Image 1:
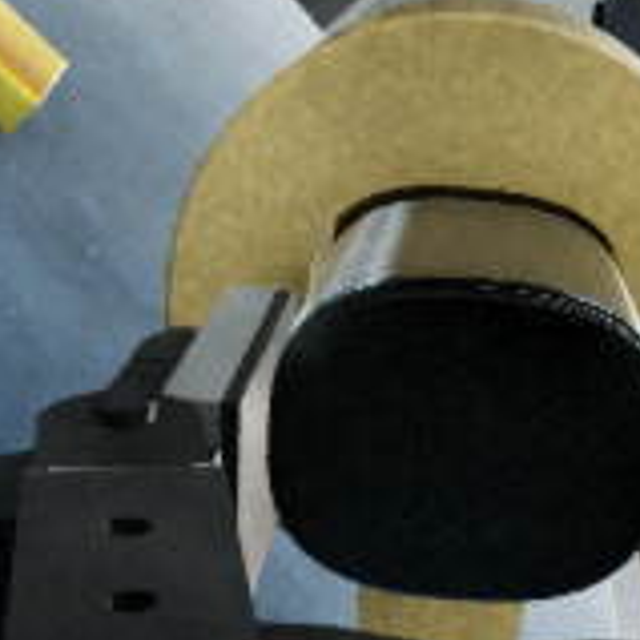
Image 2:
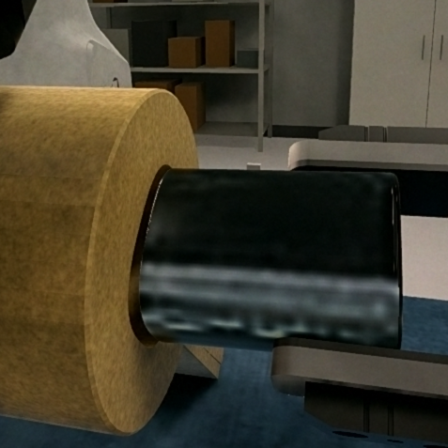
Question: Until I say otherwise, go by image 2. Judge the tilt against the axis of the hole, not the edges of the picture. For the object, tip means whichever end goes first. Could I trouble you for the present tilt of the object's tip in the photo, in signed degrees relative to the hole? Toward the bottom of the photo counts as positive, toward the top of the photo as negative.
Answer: +2°
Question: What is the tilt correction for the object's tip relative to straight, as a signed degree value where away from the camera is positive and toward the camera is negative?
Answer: -2°
